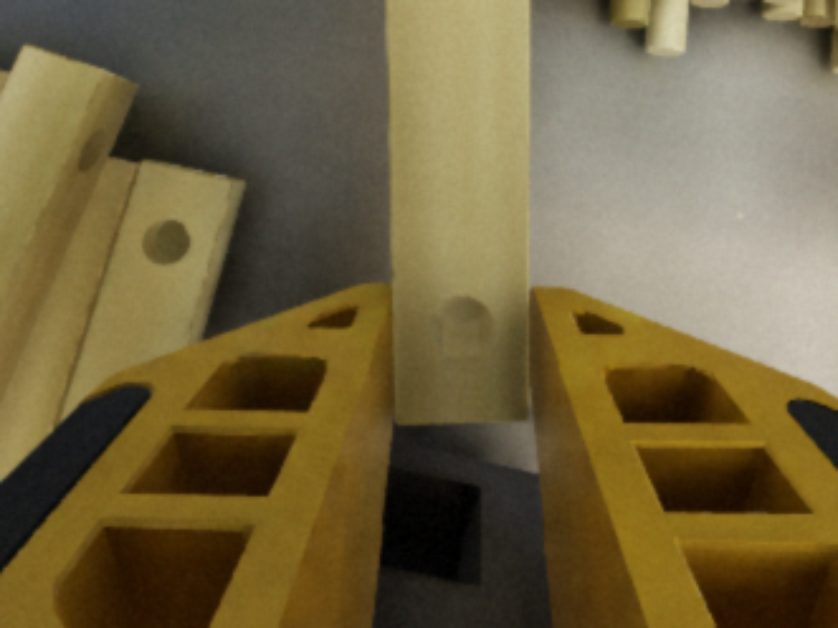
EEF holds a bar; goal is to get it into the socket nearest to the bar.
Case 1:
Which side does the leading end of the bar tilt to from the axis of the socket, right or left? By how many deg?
17° right

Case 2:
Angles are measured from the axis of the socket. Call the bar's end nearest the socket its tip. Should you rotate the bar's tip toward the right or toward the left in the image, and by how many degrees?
Toward the left, 17°

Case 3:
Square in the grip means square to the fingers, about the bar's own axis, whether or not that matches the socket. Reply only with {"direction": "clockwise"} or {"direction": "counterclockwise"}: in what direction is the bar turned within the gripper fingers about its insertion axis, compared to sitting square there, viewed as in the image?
{"direction": "counterclockwise"}

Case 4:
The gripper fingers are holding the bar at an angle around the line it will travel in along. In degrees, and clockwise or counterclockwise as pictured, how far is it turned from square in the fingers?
2 degrees, counterclockwise

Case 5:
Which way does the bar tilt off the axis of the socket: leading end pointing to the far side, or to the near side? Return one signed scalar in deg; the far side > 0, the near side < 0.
-8

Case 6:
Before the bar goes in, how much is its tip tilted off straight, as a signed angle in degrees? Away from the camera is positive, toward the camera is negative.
-8°

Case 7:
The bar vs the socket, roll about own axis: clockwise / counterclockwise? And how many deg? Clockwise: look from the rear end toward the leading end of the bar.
2° counterclockwise

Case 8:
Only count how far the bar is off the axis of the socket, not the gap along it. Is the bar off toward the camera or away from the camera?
away from the camera

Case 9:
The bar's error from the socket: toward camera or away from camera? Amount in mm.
Away from camera, 2.7 mm.

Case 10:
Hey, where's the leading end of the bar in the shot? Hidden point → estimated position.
[460, 392]

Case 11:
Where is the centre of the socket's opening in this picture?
[419, 519]

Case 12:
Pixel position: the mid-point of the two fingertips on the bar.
[460, 313]

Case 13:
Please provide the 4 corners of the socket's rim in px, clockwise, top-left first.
[365, 460], [480, 486], [480, 587], [347, 558]

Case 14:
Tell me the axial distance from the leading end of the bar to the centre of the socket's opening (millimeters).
21.7

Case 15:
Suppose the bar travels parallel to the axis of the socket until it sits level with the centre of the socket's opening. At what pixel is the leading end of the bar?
[424, 503]

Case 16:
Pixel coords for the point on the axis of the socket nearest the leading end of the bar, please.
[456, 406]
